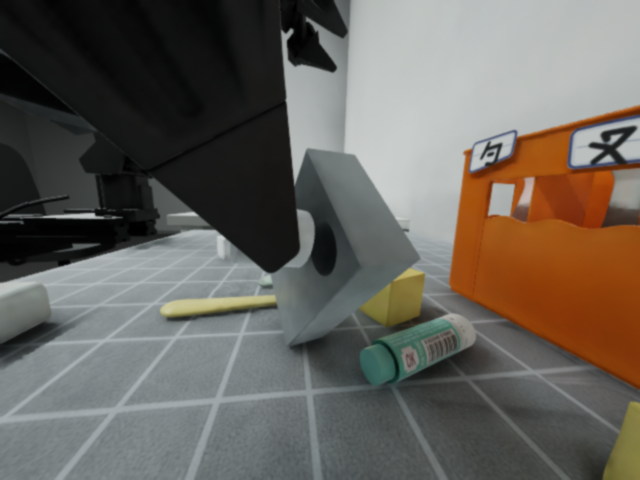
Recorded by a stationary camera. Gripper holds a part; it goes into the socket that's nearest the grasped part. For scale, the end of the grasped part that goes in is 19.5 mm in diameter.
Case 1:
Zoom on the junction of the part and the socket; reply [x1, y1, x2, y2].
[240, 190, 390, 340]
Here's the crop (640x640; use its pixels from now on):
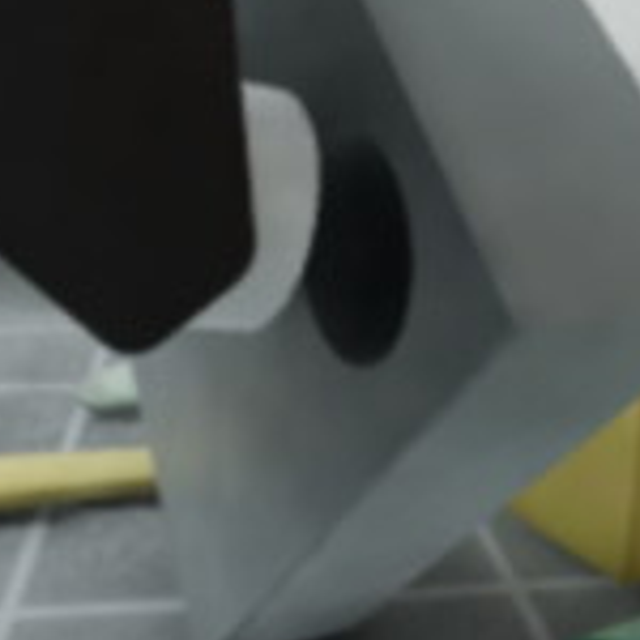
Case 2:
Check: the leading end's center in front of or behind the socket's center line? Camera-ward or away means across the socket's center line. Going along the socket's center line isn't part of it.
in front
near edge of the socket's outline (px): [412, 246]
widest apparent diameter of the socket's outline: 240 px
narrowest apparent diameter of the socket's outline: 113 px
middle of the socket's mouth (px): [349, 248]
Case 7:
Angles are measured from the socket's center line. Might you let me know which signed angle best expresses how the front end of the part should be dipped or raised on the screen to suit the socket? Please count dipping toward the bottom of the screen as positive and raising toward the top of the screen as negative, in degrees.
-10°
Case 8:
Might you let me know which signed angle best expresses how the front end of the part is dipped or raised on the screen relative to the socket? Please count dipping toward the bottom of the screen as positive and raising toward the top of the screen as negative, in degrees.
+10°
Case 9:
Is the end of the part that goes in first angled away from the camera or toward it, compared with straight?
away
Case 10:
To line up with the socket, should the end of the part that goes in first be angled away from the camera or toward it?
toward
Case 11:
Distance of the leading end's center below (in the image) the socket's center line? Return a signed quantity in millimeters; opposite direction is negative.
-4
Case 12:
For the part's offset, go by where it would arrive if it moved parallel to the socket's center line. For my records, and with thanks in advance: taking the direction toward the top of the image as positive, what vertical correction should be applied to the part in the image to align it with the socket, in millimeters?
-4 mm
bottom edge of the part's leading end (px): [249, 333]
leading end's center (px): [260, 210]
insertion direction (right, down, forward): [0.89, -0.06, 0.45]
